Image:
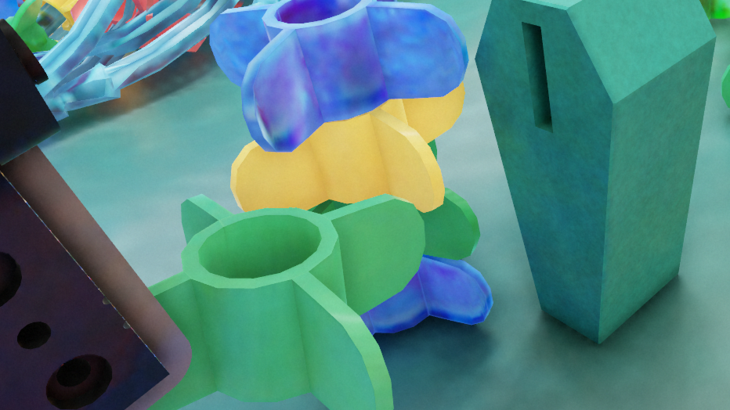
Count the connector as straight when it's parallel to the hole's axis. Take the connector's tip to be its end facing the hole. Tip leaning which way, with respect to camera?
Away from the camera.
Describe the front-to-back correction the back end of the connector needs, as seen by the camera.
Leaning away from the camera
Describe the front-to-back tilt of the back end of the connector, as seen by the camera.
Leaning toward the camera
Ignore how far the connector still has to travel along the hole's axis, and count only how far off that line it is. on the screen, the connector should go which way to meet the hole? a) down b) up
b
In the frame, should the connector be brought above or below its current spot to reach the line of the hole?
Above
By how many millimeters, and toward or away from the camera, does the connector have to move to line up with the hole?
8.2 mm toward the camera.
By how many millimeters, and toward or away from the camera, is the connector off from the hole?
8.2 mm away from the camera.
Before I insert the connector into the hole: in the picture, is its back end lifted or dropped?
Lifted
